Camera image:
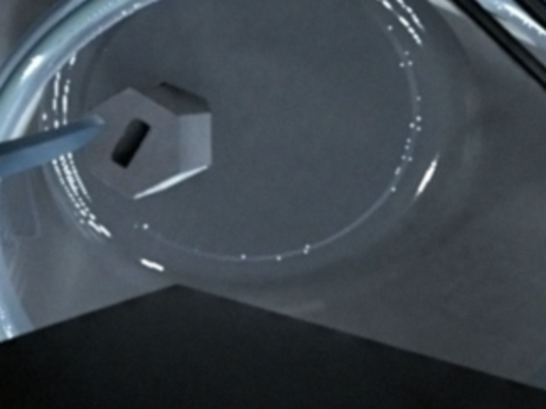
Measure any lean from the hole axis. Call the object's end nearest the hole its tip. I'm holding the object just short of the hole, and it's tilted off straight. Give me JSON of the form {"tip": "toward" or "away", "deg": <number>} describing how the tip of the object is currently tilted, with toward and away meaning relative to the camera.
{"tip": "toward", "deg": 2.4}
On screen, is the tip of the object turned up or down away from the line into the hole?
up
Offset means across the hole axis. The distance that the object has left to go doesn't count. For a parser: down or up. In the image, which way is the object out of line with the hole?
up
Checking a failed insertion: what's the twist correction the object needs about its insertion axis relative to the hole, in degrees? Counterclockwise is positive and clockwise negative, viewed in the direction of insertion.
16.9°
